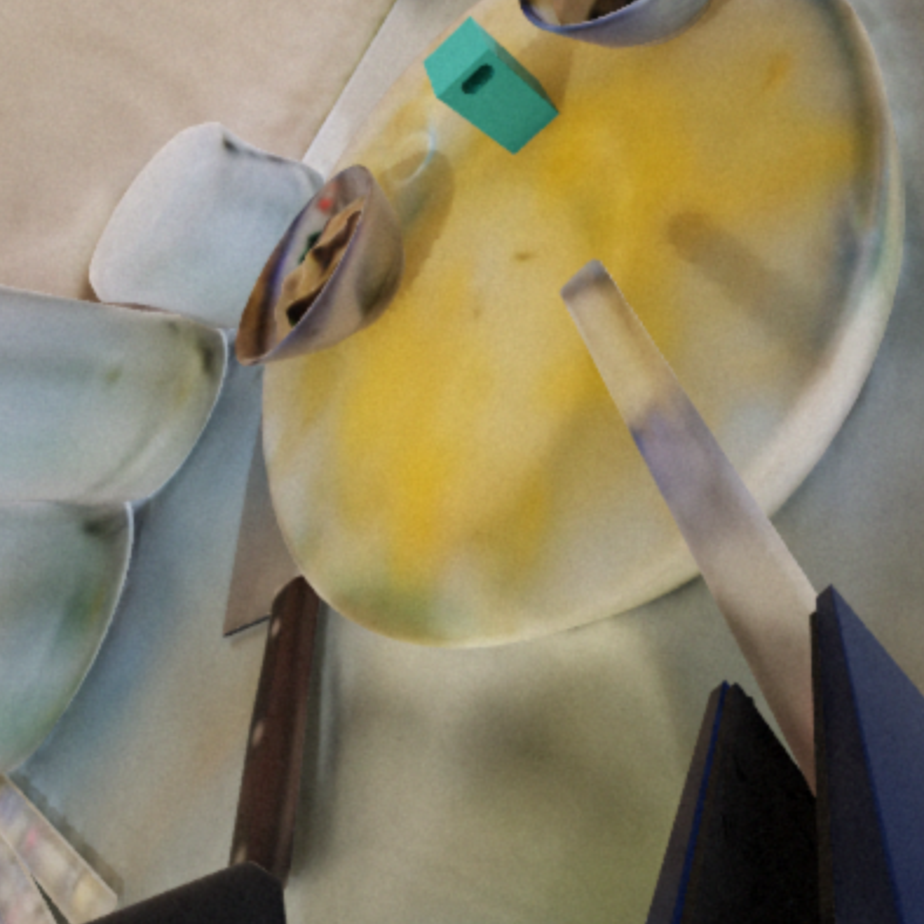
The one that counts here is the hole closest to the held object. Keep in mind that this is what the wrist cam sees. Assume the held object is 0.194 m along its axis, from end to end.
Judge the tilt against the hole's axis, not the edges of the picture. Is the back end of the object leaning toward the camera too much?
Yes
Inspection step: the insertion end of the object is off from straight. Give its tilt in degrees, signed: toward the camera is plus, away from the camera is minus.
-9°
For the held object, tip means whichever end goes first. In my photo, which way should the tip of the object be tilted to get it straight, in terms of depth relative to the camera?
Toward the camera
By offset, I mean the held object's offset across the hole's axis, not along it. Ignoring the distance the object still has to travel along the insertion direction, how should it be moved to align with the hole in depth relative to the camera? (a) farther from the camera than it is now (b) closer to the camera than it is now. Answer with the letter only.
a
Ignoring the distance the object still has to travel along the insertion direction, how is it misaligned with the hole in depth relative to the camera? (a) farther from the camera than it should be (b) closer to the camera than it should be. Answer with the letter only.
b
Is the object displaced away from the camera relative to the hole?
No
